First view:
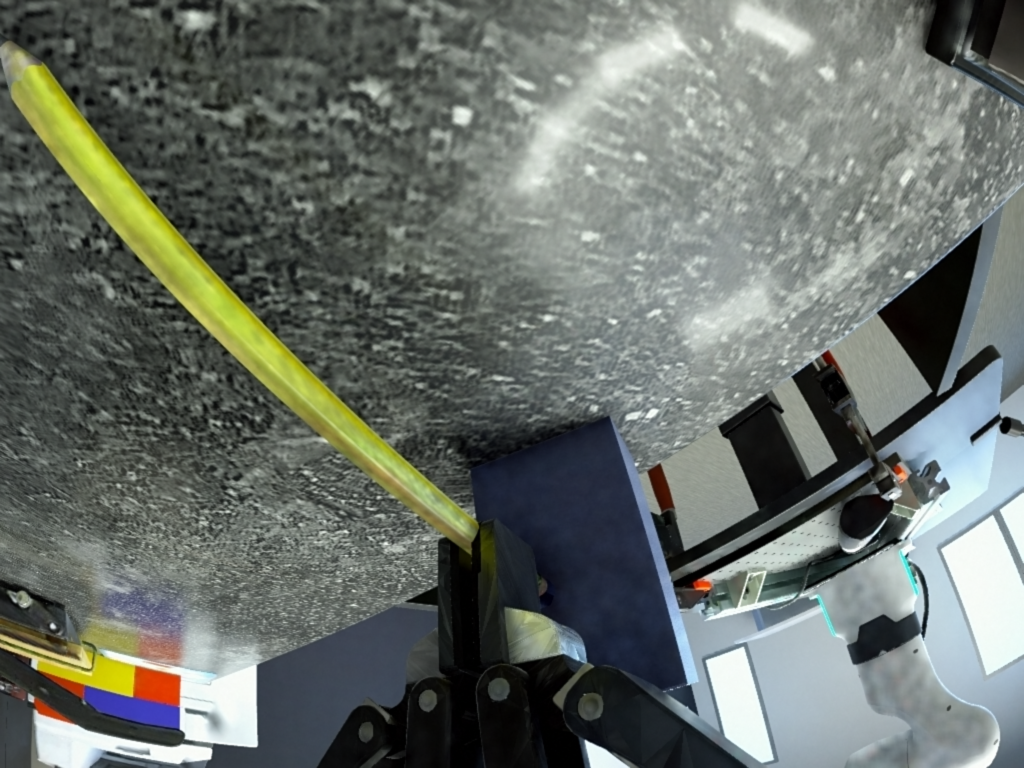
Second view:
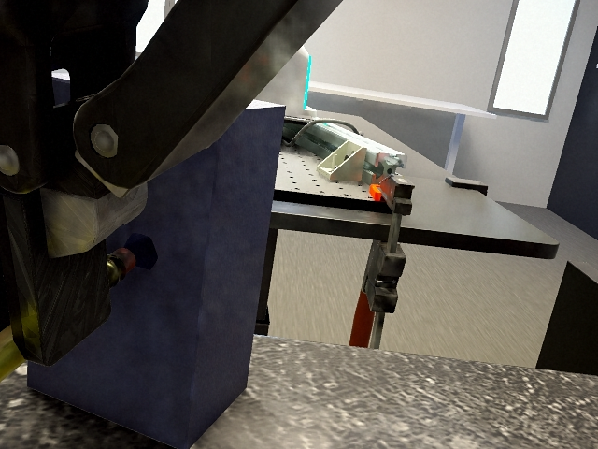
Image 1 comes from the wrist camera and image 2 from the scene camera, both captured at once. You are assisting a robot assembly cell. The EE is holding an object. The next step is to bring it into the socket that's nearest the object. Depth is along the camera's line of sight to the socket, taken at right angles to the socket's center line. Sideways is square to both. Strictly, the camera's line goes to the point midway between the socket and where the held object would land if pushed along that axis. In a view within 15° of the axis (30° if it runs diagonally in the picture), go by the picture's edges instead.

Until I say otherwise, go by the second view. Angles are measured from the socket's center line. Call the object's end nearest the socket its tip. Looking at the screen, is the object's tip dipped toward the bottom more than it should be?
No

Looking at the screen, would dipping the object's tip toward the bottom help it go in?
Yes

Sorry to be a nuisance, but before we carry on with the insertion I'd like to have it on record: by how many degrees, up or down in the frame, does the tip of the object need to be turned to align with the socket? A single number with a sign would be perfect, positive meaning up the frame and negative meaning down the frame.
-10.7°

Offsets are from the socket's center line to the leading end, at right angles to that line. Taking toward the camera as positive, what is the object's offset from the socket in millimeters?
-1.6 mm

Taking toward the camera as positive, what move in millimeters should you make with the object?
1.6 mm

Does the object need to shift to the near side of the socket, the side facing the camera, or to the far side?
near
